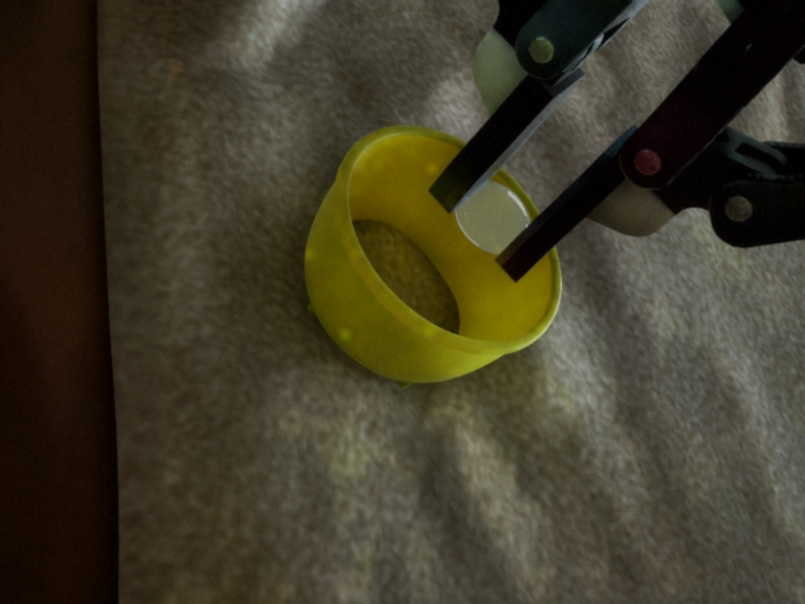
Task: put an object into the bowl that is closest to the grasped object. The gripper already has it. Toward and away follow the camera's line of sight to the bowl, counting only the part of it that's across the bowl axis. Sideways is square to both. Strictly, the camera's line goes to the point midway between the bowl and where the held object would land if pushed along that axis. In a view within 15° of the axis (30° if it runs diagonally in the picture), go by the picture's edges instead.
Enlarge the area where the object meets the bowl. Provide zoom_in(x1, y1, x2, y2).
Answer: zoom_in(200, 0, 700, 500)
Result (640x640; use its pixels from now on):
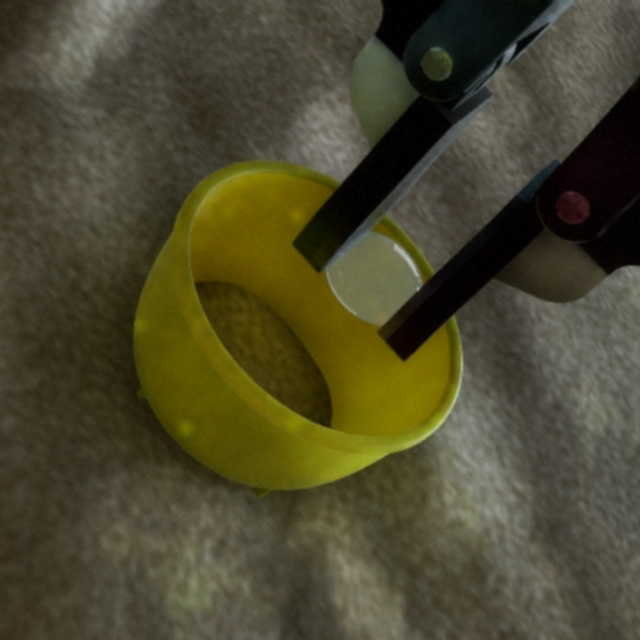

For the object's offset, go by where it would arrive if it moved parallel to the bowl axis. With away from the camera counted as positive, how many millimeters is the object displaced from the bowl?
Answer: 6 mm

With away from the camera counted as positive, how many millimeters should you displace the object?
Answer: -6 mm

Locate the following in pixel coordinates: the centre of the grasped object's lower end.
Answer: (365, 287)

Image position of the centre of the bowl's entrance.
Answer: (327, 297)

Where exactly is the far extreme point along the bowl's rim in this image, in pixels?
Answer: (396, 232)

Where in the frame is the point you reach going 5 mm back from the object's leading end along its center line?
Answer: (380, 271)

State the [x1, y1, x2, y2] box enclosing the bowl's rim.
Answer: [191, 169, 452, 434]

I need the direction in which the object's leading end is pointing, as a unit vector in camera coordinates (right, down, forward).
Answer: [-0.48, 0.50, 0.72]

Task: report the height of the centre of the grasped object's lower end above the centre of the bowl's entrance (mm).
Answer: 2

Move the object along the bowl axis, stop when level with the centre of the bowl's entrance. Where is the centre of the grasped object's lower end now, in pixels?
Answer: (357, 295)
